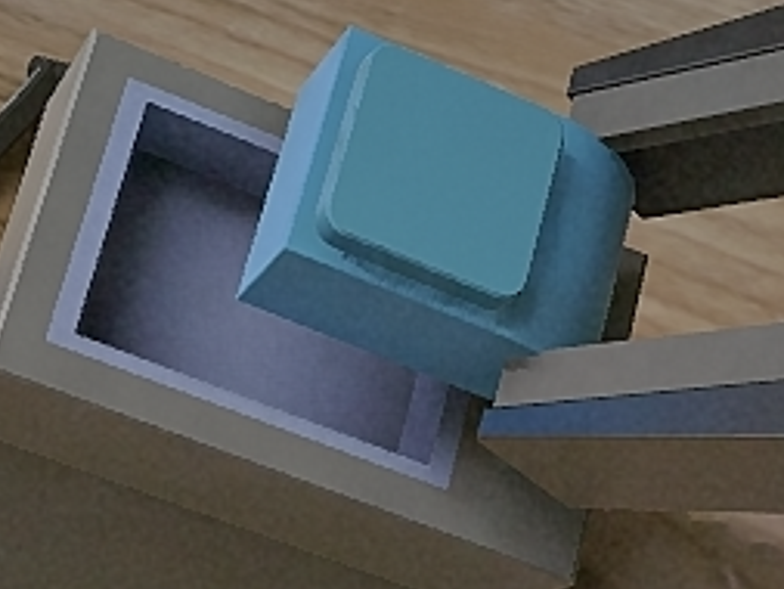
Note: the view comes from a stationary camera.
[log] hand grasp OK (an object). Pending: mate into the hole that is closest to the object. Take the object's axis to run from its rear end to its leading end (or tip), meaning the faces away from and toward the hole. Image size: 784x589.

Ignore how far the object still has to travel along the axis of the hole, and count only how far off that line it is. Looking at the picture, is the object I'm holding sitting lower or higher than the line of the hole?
higher

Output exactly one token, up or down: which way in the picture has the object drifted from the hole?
up

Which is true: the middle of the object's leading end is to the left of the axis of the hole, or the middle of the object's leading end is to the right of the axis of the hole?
Right

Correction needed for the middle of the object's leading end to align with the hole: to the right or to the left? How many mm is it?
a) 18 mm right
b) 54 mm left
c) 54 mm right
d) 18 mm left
d

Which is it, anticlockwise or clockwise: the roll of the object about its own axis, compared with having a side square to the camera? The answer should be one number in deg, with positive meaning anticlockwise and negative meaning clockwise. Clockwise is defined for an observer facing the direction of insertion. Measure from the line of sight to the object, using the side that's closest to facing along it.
30

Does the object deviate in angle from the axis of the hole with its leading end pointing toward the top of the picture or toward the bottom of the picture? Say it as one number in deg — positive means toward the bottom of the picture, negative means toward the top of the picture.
1
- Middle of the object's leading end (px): (433, 259)
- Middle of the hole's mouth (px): (288, 283)
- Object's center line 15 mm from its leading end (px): (479, 218)
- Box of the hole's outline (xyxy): [74, 100, 486, 465]
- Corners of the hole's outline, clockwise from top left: (146, 100), (486, 237), (428, 465), (74, 333)
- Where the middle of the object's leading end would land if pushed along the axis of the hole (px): (416, 273)
